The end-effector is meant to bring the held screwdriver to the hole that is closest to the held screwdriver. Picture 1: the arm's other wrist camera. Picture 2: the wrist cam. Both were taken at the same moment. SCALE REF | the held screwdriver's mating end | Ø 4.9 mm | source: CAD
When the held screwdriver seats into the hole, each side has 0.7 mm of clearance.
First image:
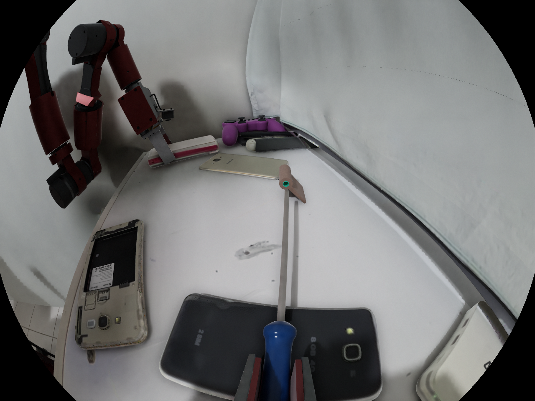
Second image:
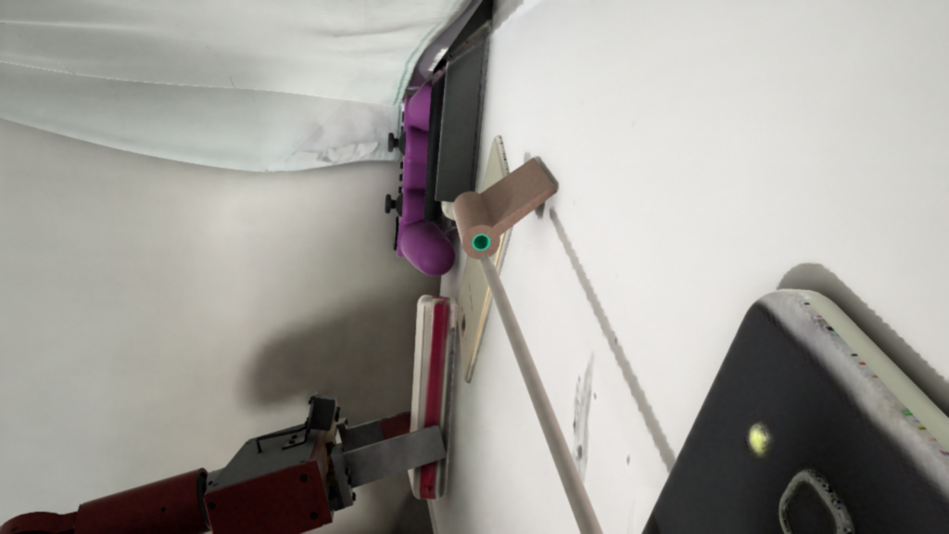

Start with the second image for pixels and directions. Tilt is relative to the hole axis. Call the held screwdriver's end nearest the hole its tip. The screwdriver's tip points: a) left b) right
a
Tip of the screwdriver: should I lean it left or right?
Right.
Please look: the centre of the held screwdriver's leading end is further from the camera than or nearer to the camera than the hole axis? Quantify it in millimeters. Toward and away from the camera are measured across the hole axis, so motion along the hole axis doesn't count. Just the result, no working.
nearer, 0.6 mm
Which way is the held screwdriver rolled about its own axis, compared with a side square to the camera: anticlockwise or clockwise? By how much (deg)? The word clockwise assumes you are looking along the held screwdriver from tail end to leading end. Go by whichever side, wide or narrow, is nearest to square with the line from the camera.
anticlockwise, 17°
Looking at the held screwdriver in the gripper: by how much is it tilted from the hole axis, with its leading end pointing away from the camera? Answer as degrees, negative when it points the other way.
-4
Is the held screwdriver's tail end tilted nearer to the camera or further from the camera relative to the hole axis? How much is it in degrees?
further, 4°
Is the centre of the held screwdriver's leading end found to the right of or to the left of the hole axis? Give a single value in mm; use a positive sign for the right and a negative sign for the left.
-0.5
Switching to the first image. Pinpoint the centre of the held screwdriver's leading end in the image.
(286, 188)
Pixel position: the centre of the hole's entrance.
(286, 183)
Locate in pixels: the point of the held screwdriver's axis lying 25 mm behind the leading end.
(286, 202)
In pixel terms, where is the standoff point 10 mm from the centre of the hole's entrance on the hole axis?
(286, 188)
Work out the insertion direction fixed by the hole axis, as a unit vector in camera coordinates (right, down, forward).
[0.04, -0.57, 0.82]
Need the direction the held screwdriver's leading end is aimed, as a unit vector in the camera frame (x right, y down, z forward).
[0.09, -0.61, 0.78]
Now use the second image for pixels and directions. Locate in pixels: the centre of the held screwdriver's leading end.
(483, 254)
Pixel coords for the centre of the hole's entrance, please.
(481, 242)
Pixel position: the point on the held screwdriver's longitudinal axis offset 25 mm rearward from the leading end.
(497, 288)
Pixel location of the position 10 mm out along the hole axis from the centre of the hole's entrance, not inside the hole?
(484, 252)
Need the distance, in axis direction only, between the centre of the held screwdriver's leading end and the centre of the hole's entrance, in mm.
12.3 mm
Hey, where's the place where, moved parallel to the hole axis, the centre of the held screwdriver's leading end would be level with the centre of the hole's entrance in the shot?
(479, 241)
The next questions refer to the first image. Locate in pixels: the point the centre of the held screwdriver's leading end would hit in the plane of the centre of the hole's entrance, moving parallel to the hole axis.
(286, 183)
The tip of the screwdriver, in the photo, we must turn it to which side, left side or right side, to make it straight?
left
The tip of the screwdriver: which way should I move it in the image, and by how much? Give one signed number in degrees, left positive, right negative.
4°
